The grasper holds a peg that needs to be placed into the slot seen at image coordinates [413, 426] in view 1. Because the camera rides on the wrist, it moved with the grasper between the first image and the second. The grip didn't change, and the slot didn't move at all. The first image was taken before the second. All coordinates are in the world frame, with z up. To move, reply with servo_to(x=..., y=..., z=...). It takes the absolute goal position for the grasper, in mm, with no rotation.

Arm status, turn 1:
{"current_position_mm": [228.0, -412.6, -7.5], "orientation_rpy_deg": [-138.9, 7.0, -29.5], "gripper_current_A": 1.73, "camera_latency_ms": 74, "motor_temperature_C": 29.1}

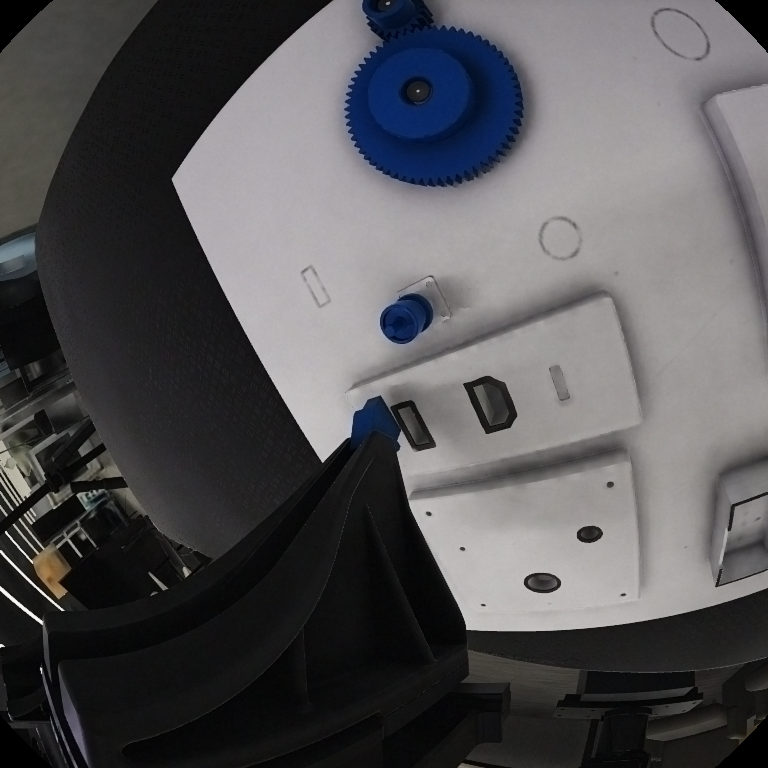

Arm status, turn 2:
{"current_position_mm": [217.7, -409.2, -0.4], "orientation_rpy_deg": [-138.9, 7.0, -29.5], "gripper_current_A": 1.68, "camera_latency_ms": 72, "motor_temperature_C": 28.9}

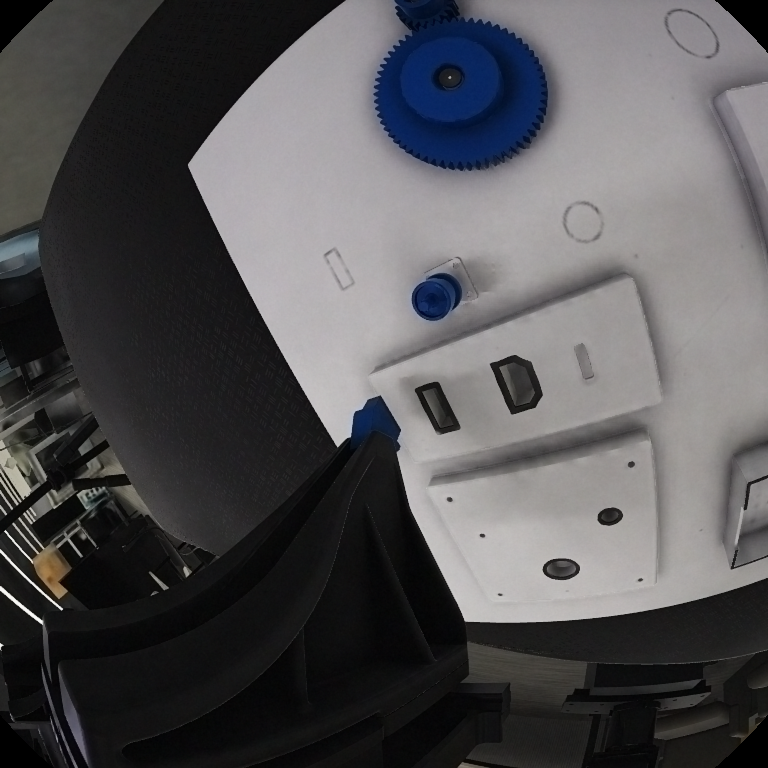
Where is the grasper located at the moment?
[217.7, -409.2, -0.4]
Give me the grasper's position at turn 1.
[228.0, -412.6, -7.5]
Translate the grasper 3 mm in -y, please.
servo_to(x=217.7, y=-412.2, z=-0.4)
